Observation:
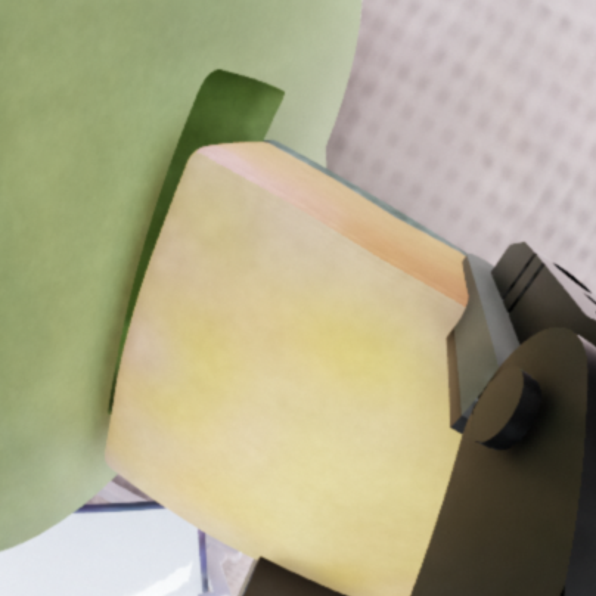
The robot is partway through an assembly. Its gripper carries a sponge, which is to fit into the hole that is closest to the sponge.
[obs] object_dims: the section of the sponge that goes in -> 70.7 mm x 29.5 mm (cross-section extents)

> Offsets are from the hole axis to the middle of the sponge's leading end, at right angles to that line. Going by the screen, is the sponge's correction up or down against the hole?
The correction is up on the screen.
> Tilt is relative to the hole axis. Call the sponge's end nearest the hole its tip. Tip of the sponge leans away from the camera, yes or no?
No
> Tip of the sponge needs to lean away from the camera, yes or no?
Yes
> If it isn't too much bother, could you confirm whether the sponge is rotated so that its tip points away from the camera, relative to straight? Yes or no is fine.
No
